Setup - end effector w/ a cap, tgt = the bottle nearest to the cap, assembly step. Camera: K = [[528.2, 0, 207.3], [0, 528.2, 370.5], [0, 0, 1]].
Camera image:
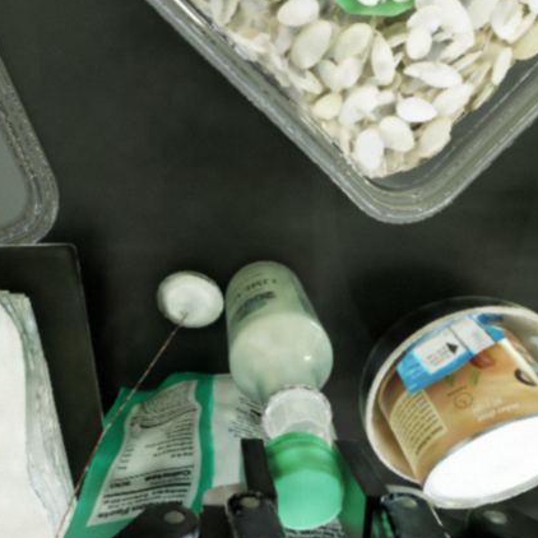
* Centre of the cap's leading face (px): (295, 462)
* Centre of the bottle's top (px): (303, 442)
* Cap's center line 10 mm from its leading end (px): (300, 482)
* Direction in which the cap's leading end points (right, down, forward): [-0.01, -0.47, 0.88]
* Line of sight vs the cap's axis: 39°
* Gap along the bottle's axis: 14 mm
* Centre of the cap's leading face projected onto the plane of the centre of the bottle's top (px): (289, 439)

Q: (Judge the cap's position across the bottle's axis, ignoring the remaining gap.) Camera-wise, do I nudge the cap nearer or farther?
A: farther

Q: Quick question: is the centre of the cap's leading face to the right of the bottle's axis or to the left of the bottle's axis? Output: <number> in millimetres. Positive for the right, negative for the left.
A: -4
